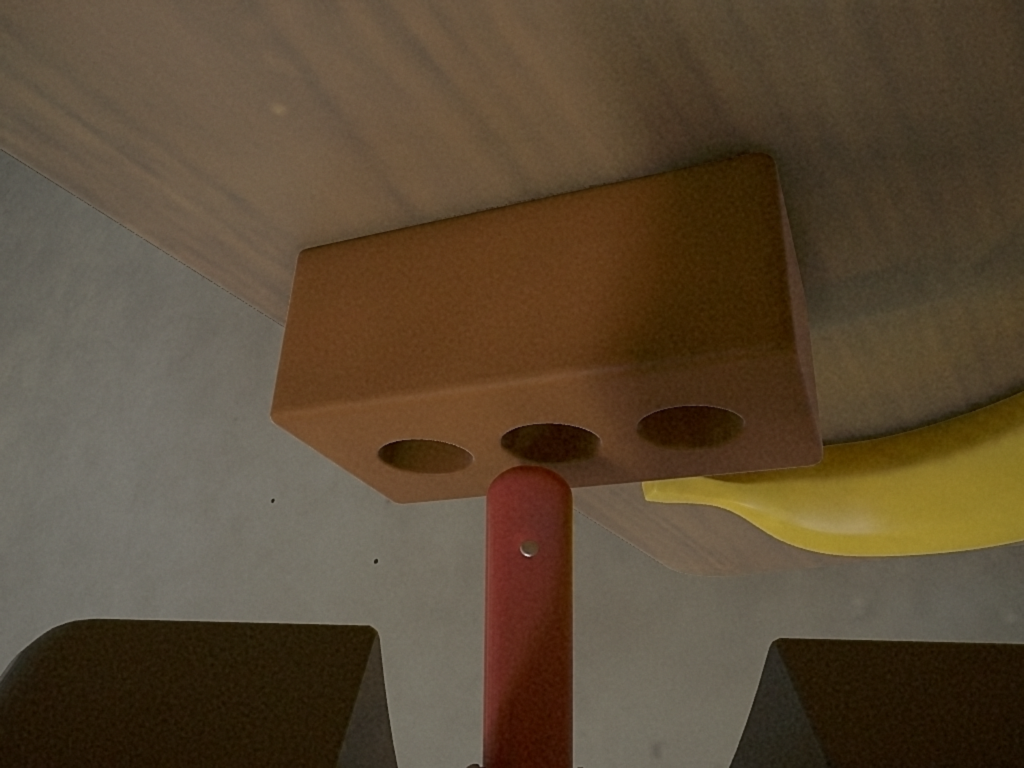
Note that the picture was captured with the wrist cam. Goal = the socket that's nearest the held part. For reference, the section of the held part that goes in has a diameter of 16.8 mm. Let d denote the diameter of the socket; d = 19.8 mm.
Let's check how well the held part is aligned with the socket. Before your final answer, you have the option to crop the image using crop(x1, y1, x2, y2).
crop(240, 208, 800, 768)
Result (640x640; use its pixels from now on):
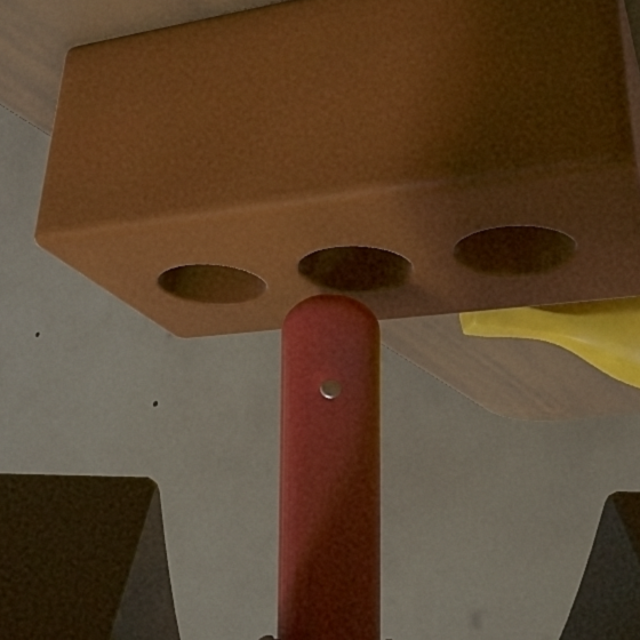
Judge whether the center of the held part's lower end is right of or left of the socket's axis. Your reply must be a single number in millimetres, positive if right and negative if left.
-4.1
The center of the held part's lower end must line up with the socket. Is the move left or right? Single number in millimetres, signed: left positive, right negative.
-4.1
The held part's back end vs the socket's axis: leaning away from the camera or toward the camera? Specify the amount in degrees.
5 degrees toward
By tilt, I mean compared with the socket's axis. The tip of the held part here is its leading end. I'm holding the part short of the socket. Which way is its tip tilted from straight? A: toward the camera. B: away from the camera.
B
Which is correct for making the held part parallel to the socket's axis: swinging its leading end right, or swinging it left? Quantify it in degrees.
1 degree right
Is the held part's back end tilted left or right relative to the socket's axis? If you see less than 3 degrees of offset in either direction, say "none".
none
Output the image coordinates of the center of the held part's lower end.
(331, 301)
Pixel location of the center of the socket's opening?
(355, 269)
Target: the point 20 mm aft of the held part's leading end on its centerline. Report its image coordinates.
(330, 413)
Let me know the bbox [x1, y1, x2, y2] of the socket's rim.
[298, 246, 412, 290]
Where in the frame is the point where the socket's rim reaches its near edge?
(356, 246)
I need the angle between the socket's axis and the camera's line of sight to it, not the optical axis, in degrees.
68
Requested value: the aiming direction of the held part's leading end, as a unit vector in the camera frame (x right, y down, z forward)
[0.02, -0.86, 0.52]
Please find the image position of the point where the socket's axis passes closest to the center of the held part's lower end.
(355, 301)
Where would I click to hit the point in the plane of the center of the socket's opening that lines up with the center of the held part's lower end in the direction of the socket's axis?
(331, 269)
